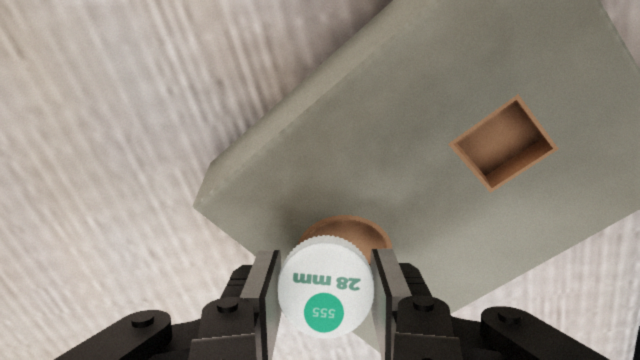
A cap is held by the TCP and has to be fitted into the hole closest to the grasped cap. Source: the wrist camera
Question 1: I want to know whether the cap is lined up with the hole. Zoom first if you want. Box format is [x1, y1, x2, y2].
[210, 130, 440, 360]
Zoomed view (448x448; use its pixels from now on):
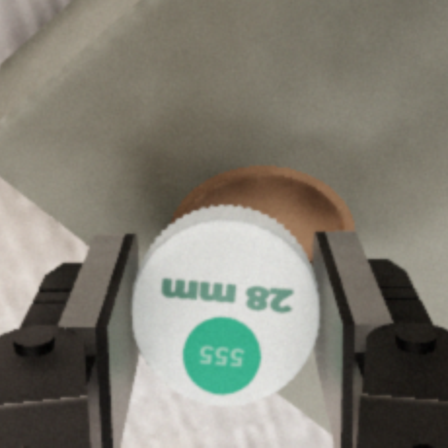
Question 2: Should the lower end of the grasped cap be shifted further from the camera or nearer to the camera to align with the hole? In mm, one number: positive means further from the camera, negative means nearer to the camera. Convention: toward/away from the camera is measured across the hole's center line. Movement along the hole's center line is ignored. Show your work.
Leading end at (225, 293), hole at (261, 241)
Gap along the axis ≈ 16.5 mm
Pushed straight in, it lands at (226, 231)
Its miss has a component of 11.0 px nearer to the camera
Scale that way ≈ 4.08 px/mm
Offset = 11.0 / 4.08 = 2.7 mm
So: 2.7
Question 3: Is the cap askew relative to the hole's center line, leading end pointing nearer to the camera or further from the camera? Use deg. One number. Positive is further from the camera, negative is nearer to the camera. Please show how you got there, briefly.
If it were straight, the cap would be seen about 44° from end-on
It's seen about 12° from end-on
Its back end leans 44 - 12 = 32° nearer to the camera, so its leading end points further from the camera
So: 32
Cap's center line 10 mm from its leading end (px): (225, 306)
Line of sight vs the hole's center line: 41°
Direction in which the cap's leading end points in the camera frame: [0.01, 0.00, 1.00]
